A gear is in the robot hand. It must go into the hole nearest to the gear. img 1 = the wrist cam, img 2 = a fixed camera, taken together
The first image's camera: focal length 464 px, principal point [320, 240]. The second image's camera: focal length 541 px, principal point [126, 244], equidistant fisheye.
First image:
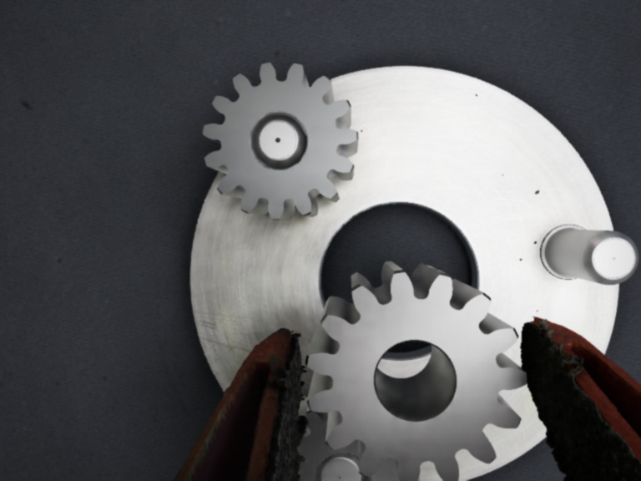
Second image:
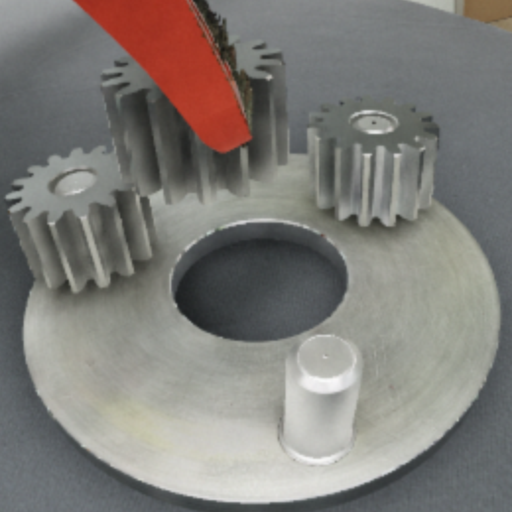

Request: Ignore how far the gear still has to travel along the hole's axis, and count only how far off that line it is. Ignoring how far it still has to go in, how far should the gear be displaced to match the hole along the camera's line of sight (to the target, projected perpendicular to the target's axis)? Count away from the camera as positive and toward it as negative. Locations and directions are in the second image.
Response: -3.3 mm
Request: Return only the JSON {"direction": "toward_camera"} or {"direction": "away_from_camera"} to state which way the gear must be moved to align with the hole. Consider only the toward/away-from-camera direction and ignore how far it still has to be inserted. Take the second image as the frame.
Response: {"direction": "toward_camera"}
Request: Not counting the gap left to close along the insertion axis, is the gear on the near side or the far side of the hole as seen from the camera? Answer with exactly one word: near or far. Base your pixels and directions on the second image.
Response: far
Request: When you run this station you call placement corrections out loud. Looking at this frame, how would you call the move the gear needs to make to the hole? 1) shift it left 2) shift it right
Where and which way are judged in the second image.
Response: 2
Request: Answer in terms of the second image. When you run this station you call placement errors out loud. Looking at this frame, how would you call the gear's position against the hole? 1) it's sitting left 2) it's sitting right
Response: 1
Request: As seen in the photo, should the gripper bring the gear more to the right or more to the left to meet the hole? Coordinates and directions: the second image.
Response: It should bring it more to the right.
